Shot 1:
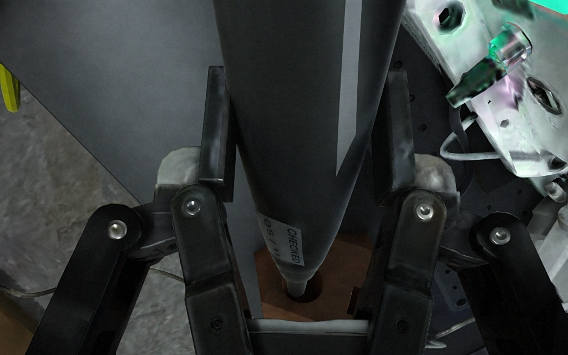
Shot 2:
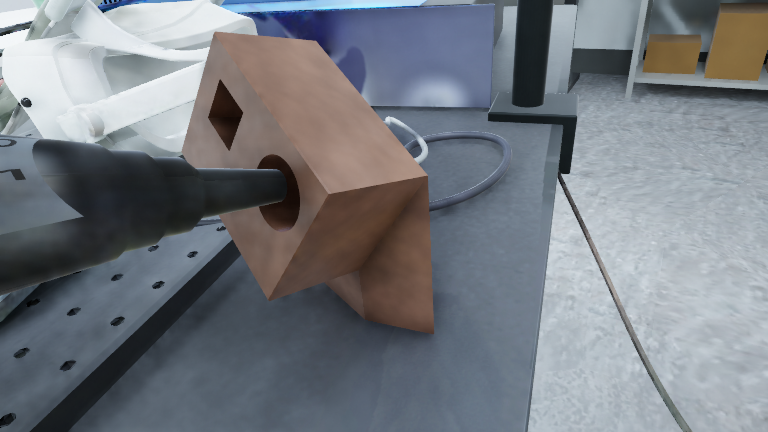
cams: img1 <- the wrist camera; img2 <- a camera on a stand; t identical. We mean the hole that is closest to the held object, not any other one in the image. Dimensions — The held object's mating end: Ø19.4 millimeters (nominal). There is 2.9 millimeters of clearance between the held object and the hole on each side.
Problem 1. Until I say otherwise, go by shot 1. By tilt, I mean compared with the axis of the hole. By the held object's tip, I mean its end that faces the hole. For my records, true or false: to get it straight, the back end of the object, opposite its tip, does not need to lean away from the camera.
False
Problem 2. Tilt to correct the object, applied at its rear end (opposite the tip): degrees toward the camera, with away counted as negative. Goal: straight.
-3°
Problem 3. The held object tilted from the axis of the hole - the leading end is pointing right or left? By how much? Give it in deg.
0°
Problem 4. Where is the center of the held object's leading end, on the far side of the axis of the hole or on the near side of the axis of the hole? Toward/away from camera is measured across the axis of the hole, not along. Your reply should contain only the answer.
Near side
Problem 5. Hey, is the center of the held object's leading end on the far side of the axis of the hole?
No
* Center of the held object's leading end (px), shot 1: [296, 288]
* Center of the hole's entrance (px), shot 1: [302, 283]
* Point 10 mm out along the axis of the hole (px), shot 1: [302, 274]
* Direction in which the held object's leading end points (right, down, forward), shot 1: [0.01, 0.62, 0.79]
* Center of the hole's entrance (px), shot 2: [276, 193]
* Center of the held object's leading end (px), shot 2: [277, 185]
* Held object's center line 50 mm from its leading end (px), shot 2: [98, 203]
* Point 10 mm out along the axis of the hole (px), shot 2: [248, 198]
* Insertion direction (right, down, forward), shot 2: [0.69, -0.18, 0.70]
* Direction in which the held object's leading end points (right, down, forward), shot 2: [0.68, -0.13, 0.72]
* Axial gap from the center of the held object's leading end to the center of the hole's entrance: 2.9 mm
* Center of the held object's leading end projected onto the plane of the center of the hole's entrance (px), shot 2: [285, 184]
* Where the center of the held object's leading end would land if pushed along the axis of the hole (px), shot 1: [296, 291]
